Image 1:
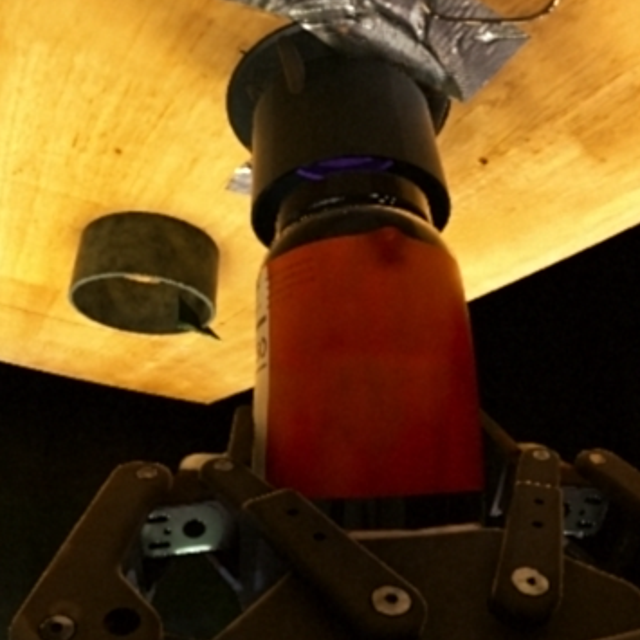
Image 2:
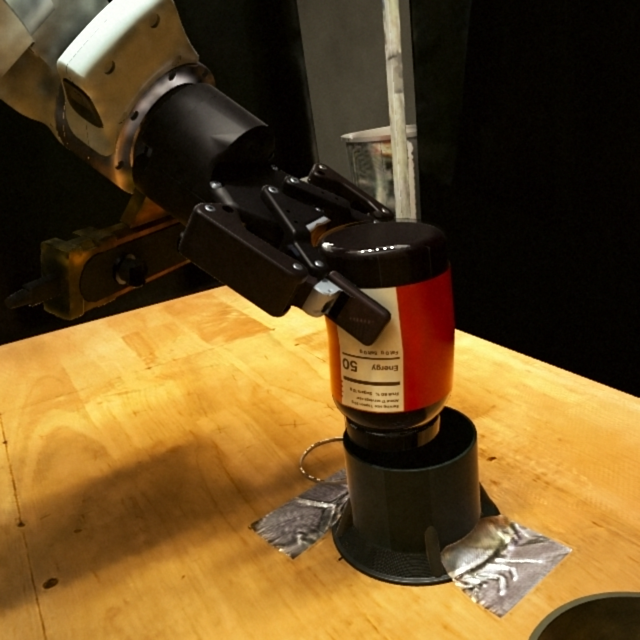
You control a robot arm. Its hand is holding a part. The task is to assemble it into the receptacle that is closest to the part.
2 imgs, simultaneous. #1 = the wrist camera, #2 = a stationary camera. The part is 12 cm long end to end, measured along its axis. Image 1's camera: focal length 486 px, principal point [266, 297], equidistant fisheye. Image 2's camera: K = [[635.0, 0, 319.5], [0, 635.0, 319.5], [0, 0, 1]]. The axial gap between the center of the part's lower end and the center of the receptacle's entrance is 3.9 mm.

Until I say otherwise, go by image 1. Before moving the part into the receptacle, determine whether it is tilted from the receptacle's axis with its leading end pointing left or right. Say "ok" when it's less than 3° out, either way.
ok
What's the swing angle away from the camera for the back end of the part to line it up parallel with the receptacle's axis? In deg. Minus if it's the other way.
-0.9
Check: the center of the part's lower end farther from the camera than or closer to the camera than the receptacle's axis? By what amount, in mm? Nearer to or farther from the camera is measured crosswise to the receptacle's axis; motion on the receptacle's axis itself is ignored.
9.8 mm closer
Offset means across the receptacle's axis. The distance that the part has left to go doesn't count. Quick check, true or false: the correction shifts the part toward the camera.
False
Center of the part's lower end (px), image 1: [352, 216]
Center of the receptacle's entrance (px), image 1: [351, 222]
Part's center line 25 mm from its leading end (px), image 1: [357, 276]
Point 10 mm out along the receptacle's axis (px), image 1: [353, 244]
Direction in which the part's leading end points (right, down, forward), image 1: [0.02, -0.91, 0.41]
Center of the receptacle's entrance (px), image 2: [408, 432]
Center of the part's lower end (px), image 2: [392, 426]
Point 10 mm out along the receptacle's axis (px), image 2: [407, 418]
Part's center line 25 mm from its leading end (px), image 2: [389, 389]
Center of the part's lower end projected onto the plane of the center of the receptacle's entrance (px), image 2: [392, 431]
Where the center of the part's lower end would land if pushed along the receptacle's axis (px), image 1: [352, 208]
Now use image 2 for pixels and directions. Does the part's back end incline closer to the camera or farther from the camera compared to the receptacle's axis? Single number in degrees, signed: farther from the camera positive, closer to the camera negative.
-0.6
